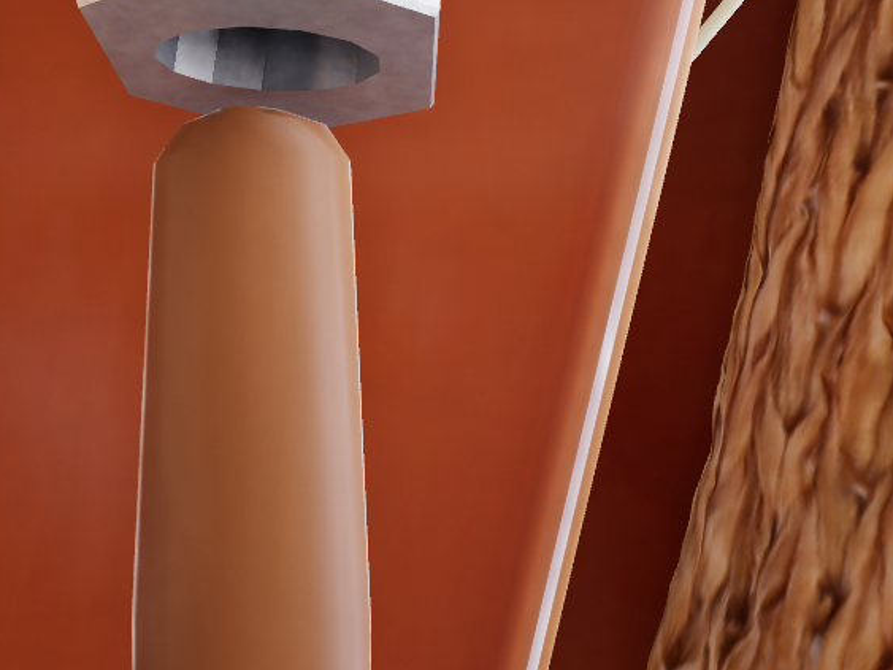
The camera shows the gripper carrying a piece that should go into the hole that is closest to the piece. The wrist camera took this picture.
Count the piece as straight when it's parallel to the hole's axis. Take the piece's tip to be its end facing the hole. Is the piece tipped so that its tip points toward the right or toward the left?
Its tip points toward the left.
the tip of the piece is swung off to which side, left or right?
left
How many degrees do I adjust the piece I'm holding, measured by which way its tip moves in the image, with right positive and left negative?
7°
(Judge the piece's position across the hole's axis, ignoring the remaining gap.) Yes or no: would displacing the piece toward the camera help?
Yes
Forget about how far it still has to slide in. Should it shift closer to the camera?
Yes
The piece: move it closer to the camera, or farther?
Closer
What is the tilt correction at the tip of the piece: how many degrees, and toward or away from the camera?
12° away from the camera
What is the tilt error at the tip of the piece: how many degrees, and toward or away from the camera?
12° toward the camera
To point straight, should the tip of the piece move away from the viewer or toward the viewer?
away
